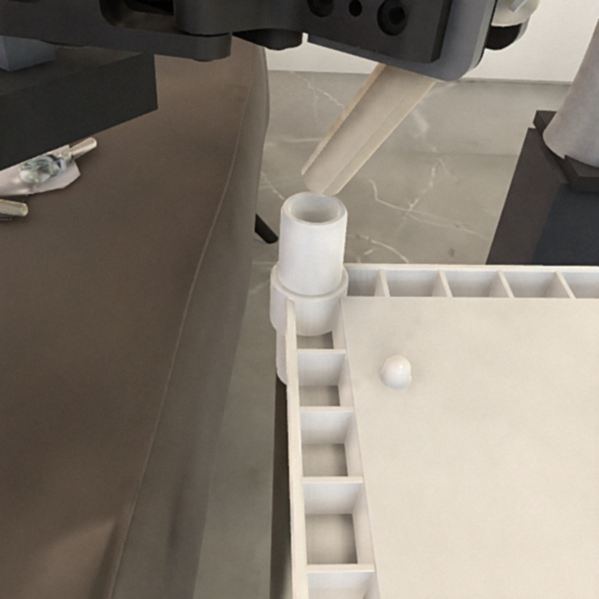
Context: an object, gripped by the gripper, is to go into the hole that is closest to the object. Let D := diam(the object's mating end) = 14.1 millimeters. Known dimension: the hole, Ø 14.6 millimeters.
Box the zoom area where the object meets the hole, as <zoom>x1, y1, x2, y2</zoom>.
<zoom>210, 0, 530, 320</zoom>
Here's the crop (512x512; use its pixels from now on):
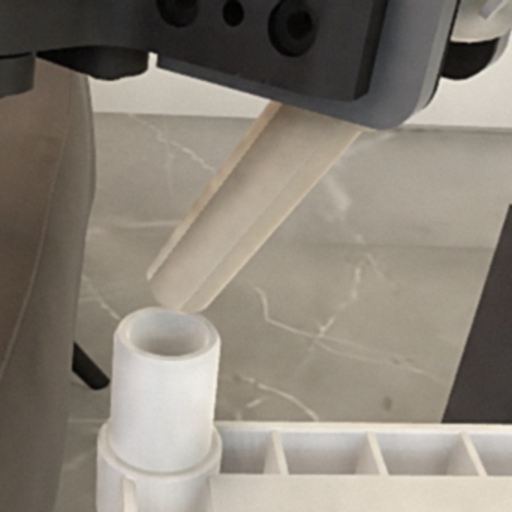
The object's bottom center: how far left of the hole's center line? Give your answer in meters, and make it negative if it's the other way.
-0.0003
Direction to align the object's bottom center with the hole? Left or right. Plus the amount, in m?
left, 0.0003 m
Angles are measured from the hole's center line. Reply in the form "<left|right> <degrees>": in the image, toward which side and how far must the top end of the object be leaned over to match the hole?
left 25
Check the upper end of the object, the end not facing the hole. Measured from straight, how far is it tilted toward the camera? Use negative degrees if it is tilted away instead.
16°
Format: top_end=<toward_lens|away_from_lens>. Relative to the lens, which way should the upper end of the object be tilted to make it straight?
top_end=away_from_lens
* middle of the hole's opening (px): (167, 332)
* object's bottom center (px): (172, 290)
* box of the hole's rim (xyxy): [127, 311, 208, 355]
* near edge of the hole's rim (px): (166, 355)
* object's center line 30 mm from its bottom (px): (261, 173)
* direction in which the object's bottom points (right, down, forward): [-0.45, 0.46, 0.76]
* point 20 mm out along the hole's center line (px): (174, 235)
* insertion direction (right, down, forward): [-0.04, 0.75, 0.66]
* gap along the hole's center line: 0.0092 m
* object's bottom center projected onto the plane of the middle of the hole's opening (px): (169, 333)
